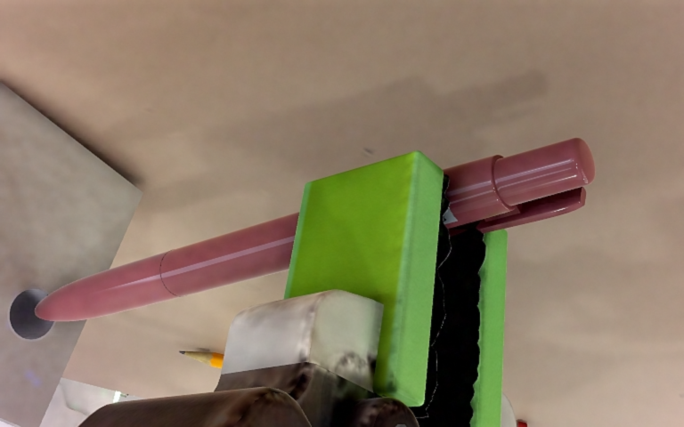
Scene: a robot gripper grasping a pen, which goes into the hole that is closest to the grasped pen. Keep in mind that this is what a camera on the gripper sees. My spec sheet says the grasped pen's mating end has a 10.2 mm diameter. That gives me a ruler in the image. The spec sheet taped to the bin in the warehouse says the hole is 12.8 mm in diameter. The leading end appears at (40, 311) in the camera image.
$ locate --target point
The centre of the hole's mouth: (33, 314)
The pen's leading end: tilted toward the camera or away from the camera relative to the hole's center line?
away

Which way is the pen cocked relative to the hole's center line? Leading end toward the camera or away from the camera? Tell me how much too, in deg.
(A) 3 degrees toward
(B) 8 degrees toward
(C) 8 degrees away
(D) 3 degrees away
D

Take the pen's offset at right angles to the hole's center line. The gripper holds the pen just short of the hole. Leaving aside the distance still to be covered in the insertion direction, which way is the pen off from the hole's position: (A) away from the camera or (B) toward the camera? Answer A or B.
A

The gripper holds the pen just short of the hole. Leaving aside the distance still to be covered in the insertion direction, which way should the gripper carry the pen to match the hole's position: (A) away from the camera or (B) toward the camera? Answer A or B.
B

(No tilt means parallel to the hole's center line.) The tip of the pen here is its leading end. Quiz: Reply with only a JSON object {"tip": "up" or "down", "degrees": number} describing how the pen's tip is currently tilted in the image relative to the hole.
{"tip": "down", "degrees": 8}
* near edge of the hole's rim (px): (9, 314)
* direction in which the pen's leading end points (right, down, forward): [-0.78, 0.23, 0.59]
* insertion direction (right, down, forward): [-0.81, 0.09, 0.57]
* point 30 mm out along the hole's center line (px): (107, 312)

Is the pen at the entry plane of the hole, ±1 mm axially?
yes
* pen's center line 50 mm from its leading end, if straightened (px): (174, 308)
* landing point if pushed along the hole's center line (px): (38, 311)
